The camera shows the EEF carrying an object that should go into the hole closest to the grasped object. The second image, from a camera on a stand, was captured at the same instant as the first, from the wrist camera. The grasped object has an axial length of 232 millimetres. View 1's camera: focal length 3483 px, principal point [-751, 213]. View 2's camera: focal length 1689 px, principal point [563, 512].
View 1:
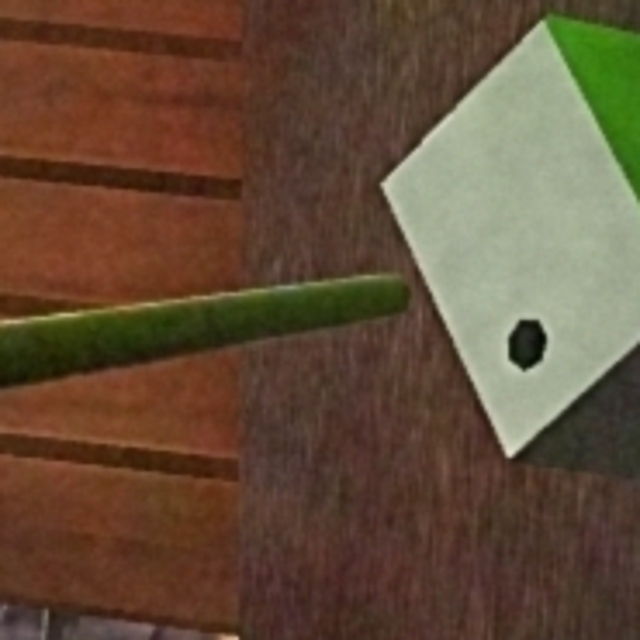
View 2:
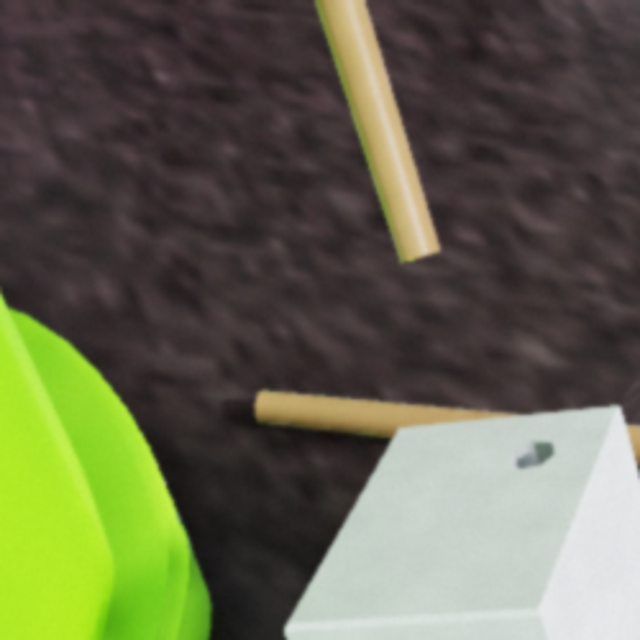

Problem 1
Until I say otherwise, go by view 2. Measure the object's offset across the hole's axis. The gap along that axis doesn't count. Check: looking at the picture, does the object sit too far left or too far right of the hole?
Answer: Too far left
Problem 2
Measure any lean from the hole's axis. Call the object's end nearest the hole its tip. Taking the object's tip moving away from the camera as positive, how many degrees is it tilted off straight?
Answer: -23.8°
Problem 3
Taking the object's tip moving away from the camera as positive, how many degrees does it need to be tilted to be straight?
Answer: 23.8°
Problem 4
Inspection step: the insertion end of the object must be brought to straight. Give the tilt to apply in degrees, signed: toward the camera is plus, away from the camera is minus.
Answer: -23.8°
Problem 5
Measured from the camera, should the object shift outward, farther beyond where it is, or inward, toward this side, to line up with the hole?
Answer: Inward
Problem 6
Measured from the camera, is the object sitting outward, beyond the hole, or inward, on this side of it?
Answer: Outward
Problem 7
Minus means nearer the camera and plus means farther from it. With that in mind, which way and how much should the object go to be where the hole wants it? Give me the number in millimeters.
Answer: -5.0 mm
